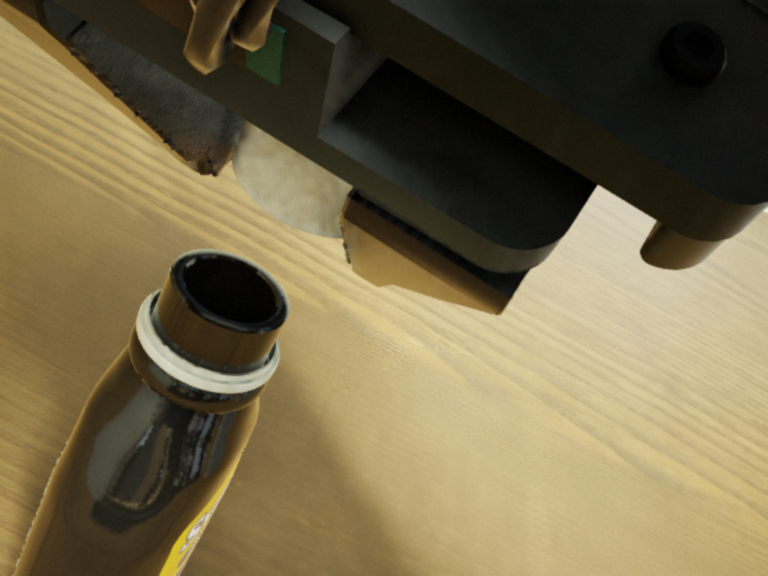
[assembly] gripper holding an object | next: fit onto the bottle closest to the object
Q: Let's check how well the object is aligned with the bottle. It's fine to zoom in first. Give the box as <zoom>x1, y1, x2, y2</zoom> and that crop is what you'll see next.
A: <zoom>160, 80, 510, 430</zoom>
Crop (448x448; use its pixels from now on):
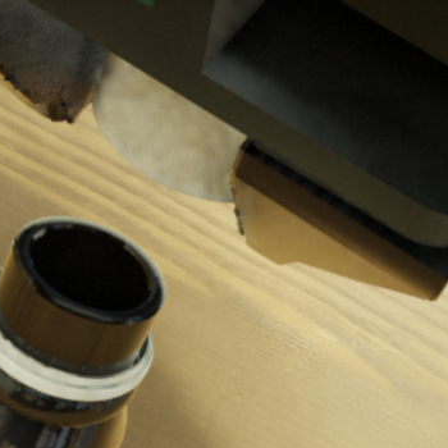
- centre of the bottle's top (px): x=92, y=266
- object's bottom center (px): x=194, y=129
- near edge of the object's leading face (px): x=168, y=189
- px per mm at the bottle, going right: 6.7
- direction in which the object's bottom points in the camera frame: [-0.38, 0.68, 0.62]
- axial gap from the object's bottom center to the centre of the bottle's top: 29.6 mm
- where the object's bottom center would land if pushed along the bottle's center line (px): x=119, y=285
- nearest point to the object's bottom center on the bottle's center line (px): x=164, y=108

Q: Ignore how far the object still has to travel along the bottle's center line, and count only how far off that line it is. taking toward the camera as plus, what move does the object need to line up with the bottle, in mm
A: -1.6 mm

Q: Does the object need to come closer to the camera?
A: No.

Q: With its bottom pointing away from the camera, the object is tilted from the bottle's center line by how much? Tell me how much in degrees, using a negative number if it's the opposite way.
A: 7

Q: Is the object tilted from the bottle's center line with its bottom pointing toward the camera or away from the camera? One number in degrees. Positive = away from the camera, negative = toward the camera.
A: 7

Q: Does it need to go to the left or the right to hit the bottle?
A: left

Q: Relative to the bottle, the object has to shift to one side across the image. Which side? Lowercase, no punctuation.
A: left

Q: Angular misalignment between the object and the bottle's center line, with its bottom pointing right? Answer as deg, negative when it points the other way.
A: 1

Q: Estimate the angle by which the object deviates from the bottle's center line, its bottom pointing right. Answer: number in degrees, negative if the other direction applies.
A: 1
